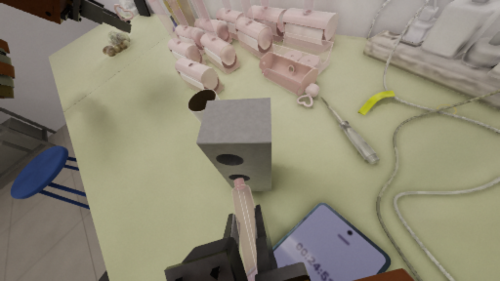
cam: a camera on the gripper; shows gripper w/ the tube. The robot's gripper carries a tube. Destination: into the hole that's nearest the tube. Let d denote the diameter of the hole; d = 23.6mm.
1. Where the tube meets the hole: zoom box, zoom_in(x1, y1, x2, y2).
zoom_in(180, 120, 290, 230)
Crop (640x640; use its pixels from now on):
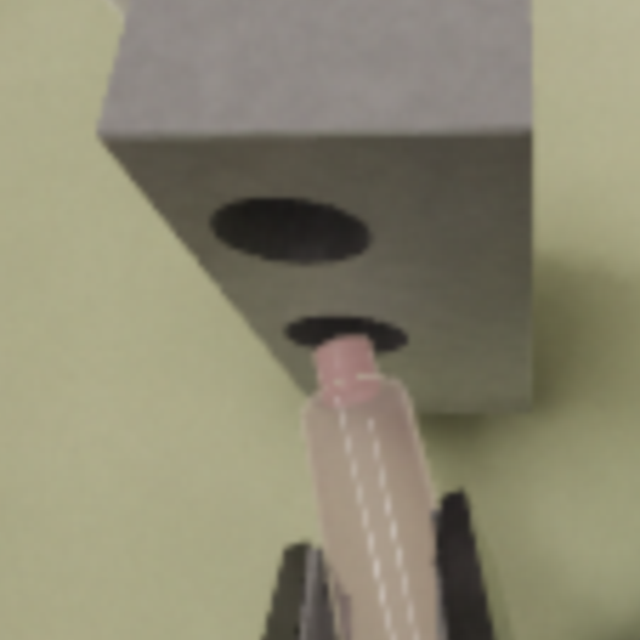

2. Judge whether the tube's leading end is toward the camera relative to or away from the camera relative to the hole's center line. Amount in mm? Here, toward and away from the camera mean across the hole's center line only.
Unclear from this view: somewhere between 13 mm toward and 2 mm away. A closer look or another angle would help.

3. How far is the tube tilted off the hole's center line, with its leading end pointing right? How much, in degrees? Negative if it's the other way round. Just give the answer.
-17

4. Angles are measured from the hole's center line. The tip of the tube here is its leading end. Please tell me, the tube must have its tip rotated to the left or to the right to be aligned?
To the right.

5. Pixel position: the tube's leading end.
[341, 347]

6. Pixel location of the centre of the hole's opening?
[346, 336]

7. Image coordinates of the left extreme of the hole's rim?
[284, 331]

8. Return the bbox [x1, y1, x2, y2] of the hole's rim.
[284, 315, 408, 354]

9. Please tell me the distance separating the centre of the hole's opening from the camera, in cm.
17.9 cm

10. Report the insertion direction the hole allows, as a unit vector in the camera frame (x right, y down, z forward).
[0.05, -0.86, 0.51]

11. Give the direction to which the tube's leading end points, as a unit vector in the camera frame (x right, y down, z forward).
[-0.24, -0.80, 0.54]

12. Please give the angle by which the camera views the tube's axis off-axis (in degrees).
70 deg

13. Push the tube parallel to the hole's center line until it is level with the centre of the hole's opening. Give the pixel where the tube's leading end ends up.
[343, 333]

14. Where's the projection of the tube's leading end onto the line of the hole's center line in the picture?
[345, 350]
